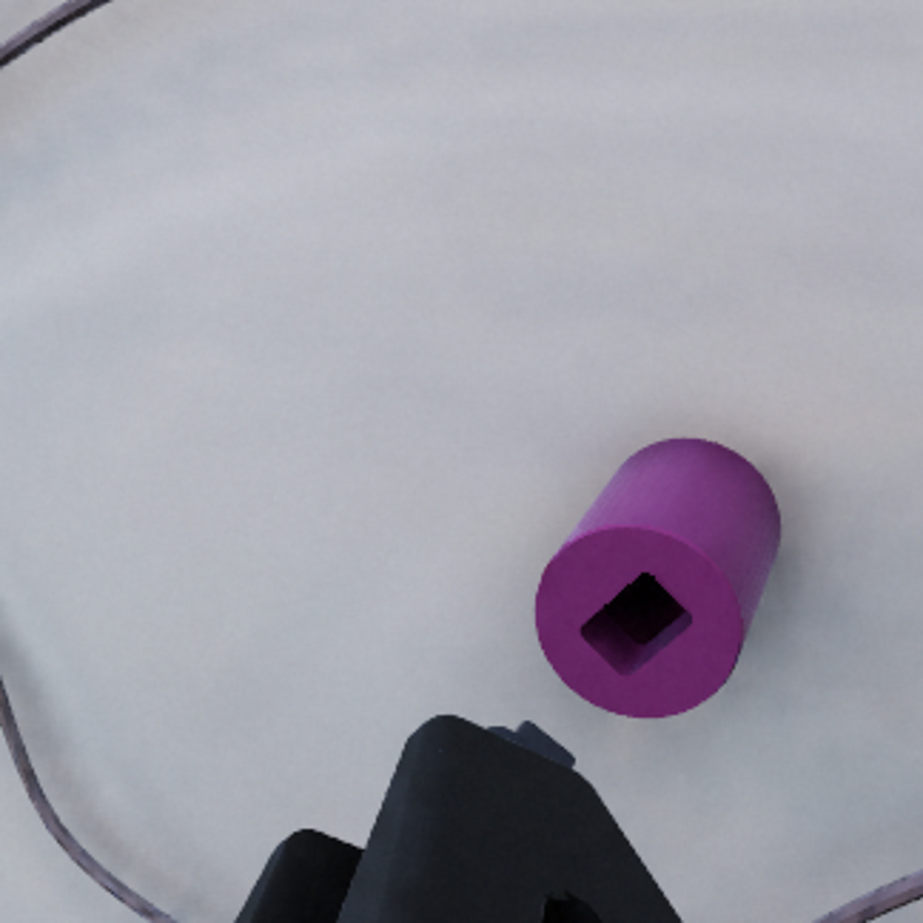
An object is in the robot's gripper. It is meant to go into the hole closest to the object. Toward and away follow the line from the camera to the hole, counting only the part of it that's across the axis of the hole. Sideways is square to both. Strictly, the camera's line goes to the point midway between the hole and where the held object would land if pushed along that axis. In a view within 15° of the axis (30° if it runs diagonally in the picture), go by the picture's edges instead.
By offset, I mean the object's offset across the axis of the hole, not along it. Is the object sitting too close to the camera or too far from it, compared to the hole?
Too far
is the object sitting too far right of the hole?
no
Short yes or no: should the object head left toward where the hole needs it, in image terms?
No
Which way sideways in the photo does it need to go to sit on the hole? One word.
right
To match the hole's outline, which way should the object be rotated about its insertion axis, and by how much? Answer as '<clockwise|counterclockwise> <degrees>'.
clockwise 7
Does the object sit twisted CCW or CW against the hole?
It sits twisted 7° CCW.
